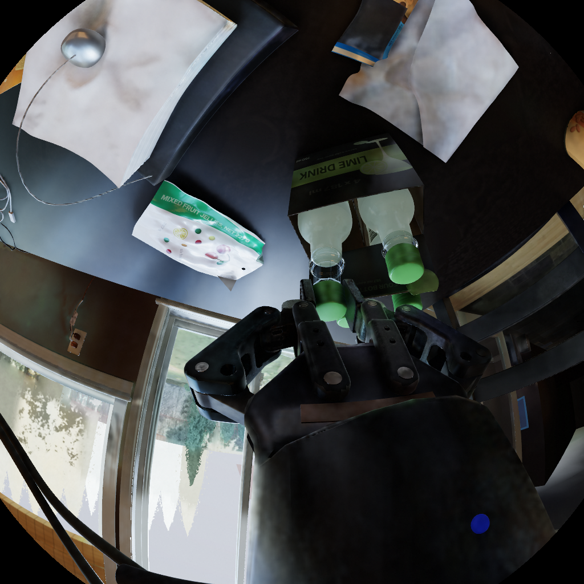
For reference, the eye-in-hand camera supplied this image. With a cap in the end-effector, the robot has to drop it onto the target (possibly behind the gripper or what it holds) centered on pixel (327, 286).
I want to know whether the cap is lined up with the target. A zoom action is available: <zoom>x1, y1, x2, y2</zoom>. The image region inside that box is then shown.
<zoom>300, 250, 400, 350</zoom>
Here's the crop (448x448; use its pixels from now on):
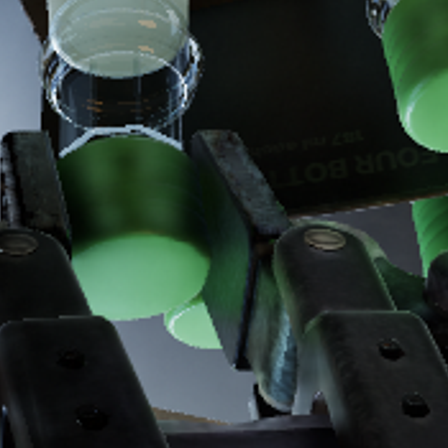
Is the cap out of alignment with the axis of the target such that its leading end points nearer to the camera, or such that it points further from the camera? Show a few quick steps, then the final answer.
If it were straight, the cap would be seen about 56° from end-on
It's seen about 52° from end-on
Its rear end leans 56 - 52 = 4° nearer to the camera, so its leading end points further from the camera
Final answer: further
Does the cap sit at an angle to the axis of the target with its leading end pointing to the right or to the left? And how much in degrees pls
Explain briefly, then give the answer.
Leading end at [119, 185]
10 mm back along its center line: [126, 237]
If it were straight, that would be at [121, 240]
The difference has a component of 5.4 px to the right
At about 6.59 px/mm, that's 5.4 / 6.59 = 0.8 mm
Its rear end leans asin(0.8 / 10) = 5° that way, so its leading end points to the left
Final answer: left, 5°
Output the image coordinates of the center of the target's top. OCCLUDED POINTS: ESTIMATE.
[123, 162]
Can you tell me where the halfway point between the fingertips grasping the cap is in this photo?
[117, 187]
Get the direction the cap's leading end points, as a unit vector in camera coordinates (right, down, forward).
[-0.01, -0.79, 0.62]
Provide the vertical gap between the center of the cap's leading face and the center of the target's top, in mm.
4.5 mm
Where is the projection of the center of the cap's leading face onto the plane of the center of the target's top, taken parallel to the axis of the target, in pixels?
[119, 162]
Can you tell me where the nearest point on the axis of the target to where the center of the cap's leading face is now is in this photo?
[123, 185]
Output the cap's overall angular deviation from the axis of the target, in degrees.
6°
